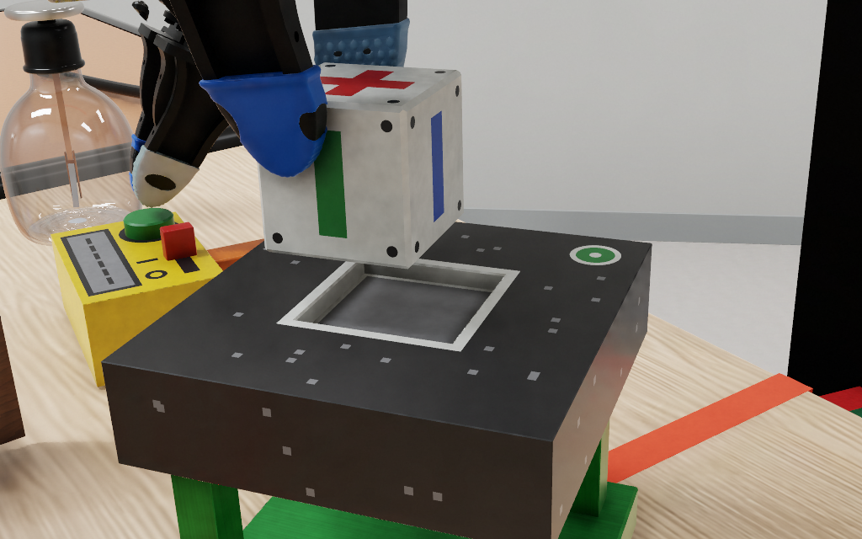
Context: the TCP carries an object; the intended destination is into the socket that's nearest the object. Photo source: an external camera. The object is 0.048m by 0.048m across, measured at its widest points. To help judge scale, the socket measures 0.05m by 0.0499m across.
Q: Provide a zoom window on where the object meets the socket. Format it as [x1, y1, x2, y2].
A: [170, 0, 620, 450]
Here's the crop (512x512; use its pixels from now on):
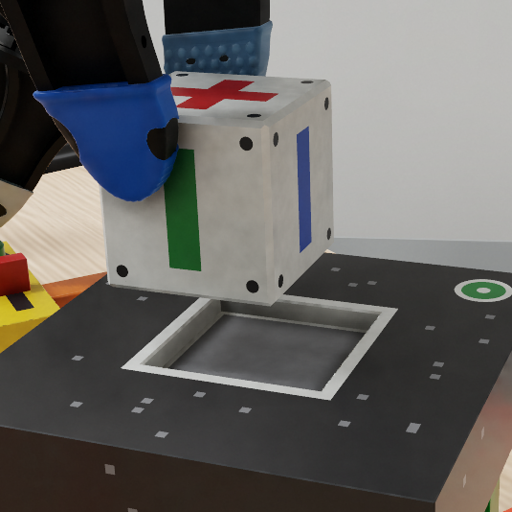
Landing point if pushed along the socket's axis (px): [228, 321]
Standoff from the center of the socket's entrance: 16.7 mm
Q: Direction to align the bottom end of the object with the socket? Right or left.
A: Right
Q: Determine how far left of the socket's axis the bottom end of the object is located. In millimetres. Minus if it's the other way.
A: 10.2
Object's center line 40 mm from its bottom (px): [217, 124]
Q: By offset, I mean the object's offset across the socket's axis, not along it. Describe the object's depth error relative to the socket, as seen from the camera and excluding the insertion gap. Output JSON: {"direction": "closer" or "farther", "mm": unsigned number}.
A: {"direction": "farther", "mm": 11.7}
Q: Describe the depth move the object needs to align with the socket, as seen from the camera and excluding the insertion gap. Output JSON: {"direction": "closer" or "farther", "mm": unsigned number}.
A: {"direction": "closer", "mm": 11.7}
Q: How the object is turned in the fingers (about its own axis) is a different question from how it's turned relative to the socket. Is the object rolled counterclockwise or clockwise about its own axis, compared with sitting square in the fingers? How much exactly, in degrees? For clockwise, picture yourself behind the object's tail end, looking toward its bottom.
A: Clockwise, 1°
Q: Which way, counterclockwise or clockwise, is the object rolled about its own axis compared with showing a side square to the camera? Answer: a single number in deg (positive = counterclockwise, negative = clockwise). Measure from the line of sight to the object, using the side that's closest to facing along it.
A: -25
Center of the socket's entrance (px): [265, 337]
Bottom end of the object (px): [224, 266]
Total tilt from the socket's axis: 1°
